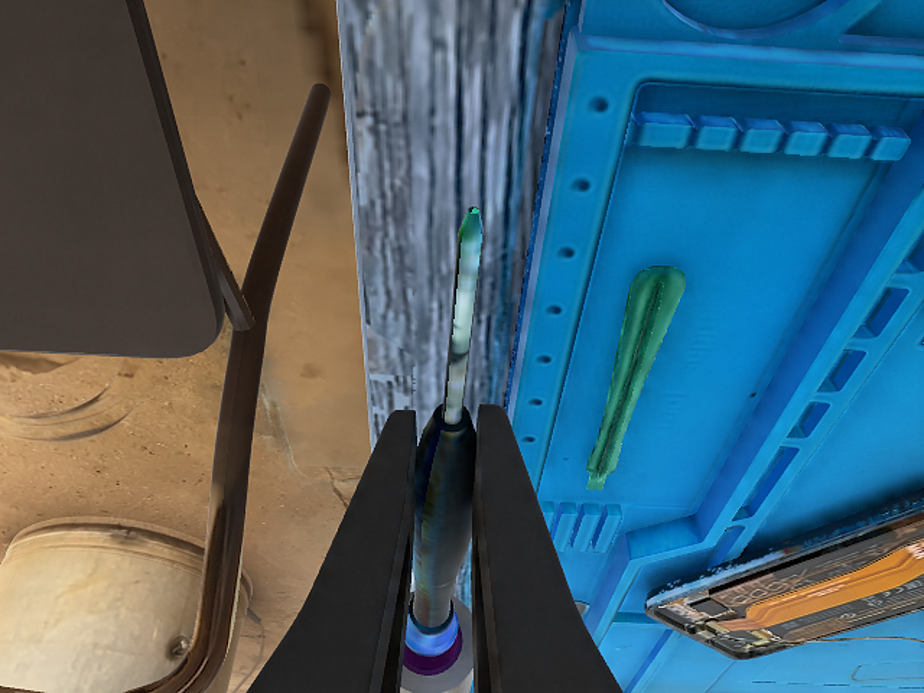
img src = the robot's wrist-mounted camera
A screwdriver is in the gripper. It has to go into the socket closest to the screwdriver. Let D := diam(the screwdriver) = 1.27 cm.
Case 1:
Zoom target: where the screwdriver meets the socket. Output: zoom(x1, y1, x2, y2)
zoom(310, 453, 550, 693)
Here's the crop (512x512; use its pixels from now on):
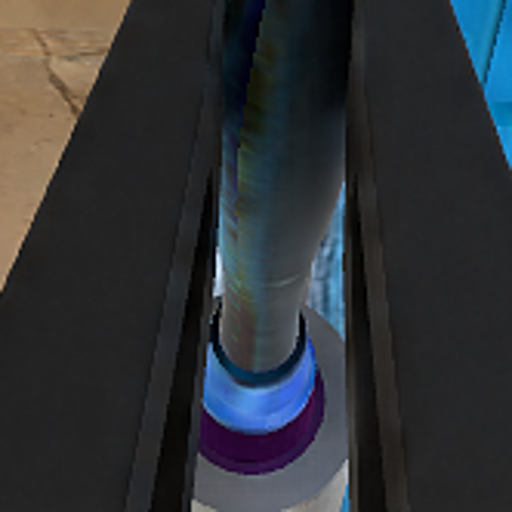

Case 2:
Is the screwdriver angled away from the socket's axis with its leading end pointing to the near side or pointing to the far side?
Far side

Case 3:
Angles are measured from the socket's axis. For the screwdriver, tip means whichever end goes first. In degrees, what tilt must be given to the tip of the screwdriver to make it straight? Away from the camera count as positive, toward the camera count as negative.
-4.5°
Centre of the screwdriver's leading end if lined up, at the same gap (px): [254, 369]

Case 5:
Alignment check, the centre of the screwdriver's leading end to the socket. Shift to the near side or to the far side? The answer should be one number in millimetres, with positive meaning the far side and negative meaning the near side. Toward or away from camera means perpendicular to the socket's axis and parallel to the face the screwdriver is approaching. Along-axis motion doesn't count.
+0.3
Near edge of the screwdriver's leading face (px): [247, 436]
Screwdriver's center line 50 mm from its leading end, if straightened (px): [281, 124]
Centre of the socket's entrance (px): [251, 397]
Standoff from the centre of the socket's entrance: 7.6 mm
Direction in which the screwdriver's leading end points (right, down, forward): [-0.07, 0.64, 0.77]
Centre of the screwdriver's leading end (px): [254, 372]

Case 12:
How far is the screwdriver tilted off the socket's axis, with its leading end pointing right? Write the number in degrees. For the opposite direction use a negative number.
0.0
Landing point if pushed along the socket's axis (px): [251, 399]
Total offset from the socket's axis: 0.3 mm
